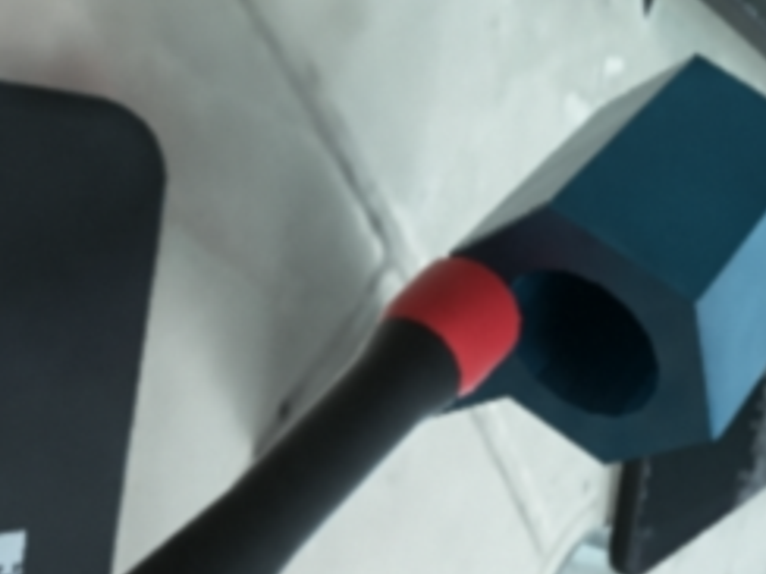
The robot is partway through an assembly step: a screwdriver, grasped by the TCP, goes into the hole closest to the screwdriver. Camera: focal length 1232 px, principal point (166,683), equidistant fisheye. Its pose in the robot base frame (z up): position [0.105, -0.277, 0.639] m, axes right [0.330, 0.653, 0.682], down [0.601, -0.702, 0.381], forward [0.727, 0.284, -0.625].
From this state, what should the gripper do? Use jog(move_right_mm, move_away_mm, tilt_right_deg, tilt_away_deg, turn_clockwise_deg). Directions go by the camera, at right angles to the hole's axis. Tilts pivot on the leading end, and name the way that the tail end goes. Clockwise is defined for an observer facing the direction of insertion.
jog(9.4, -3.7, -1, 12, 0)
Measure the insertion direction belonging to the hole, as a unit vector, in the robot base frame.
[0.00, 1.00, 0.00]
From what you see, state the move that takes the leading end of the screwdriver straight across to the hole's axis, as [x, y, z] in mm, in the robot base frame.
[3.2, 0.0, 9.6]
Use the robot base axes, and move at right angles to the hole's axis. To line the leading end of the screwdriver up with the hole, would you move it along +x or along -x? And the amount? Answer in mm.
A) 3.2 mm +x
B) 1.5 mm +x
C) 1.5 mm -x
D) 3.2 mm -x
A
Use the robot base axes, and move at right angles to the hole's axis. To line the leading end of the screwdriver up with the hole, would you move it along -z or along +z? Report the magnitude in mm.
+z, 9.6 mm
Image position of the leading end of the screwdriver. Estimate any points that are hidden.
(470,304)
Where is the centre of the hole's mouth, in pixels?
(579,345)
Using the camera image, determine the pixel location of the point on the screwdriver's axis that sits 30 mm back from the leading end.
(290,492)
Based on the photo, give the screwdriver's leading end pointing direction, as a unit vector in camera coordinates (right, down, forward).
[0.59, -0.65, 0.47]
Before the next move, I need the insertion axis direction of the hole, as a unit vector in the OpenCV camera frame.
[0.65, -0.70, 0.28]
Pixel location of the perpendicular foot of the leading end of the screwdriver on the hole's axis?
(567,358)
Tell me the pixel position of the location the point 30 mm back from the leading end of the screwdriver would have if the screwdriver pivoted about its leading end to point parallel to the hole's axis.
(260,522)
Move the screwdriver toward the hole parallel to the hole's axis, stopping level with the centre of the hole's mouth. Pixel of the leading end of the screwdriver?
(482,292)
